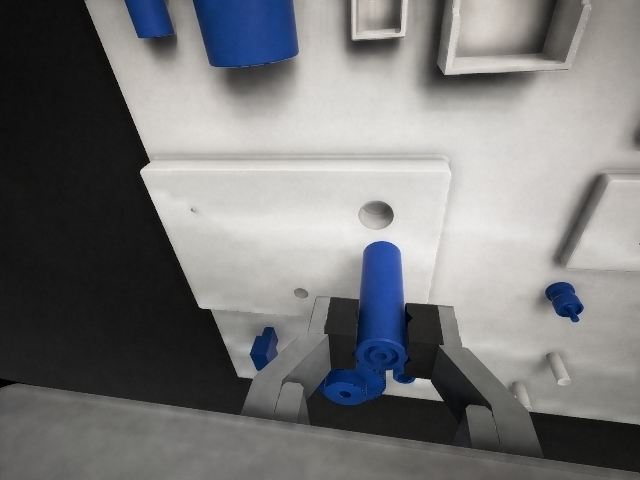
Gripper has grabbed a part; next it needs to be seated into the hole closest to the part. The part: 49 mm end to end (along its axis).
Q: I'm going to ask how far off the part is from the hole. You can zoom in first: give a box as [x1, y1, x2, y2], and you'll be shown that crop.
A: [230, 130, 490, 390]
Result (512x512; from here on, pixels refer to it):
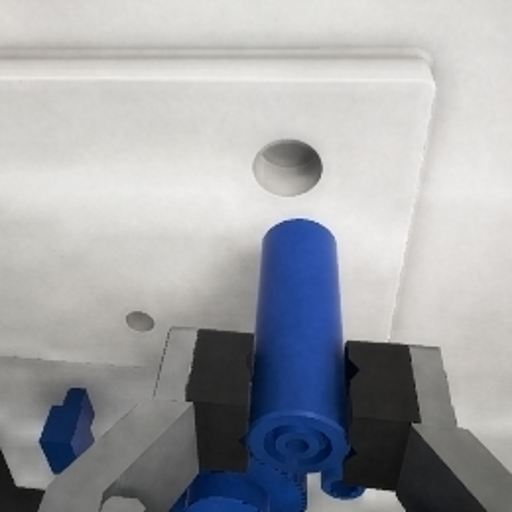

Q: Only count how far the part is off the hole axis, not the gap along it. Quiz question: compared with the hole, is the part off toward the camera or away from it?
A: Away from it

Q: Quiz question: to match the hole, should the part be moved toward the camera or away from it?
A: Toward it

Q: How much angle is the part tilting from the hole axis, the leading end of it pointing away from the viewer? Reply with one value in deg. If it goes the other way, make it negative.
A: 1.3

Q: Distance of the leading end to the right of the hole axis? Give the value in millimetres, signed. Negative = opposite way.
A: 3.3

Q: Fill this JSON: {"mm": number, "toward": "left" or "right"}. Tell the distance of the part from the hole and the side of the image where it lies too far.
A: {"mm": 3.3, "toward": "right"}

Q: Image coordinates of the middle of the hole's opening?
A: (287, 169)

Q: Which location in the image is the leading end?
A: (298, 247)

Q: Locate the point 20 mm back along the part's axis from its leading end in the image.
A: (298, 312)

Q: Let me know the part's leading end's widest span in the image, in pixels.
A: 76 px

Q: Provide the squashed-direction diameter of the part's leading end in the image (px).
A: 58 px

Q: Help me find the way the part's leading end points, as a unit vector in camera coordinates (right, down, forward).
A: [0.16, -0.59, 0.79]

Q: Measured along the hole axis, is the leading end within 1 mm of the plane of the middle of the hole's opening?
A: No

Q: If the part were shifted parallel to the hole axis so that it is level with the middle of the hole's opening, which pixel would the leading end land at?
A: (300, 178)
